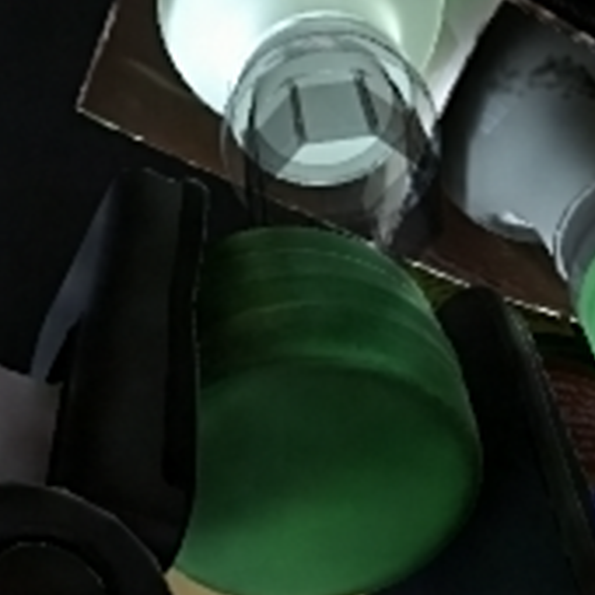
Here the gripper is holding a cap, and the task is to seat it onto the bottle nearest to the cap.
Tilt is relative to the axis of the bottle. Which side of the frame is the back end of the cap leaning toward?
Right
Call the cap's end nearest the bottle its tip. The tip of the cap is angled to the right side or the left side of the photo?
It is angled to the left side.
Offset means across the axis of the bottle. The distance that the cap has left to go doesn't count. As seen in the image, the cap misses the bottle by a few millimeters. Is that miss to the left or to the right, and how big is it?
To the left, 7.8 mm
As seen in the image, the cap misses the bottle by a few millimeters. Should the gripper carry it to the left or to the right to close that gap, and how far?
To the right, 7.8 mm
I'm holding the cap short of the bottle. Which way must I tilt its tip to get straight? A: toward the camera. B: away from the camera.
A
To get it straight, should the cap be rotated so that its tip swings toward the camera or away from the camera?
Toward the camera
